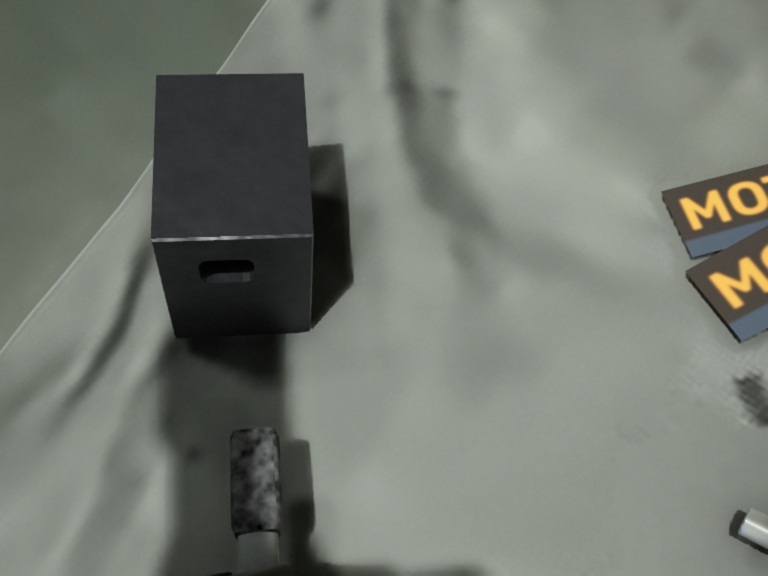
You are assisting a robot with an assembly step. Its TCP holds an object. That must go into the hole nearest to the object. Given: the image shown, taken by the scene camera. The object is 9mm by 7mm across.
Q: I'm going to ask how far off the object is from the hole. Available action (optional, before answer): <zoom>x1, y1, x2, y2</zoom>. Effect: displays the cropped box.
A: <zoom>80, 146, 510, 576</zoom>
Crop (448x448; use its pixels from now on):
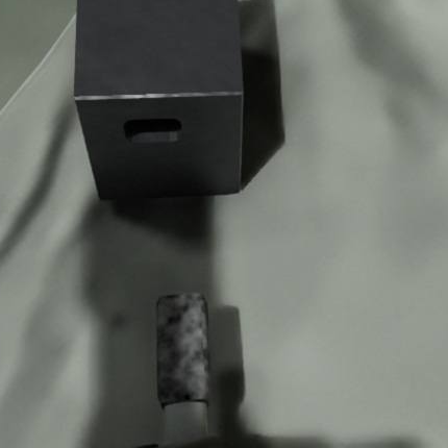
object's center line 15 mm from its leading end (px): (184, 379)
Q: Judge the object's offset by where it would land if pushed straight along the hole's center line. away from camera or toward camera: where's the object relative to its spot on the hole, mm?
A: away from camera, 6.4 mm
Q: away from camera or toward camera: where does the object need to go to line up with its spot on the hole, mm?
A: toward camera, 6.4 mm
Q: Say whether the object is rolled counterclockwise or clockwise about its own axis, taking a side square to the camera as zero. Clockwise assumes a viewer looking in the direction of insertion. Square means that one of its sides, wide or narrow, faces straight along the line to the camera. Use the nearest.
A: counterclockwise
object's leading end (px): (181, 297)
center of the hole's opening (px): (153, 130)
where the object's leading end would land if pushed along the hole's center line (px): (178, 147)
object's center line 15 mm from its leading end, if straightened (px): (183, 379)
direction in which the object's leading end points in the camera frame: [-0.09, -0.87, 0.49]
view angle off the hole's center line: 60 degrees
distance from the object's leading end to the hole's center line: 7.9 mm
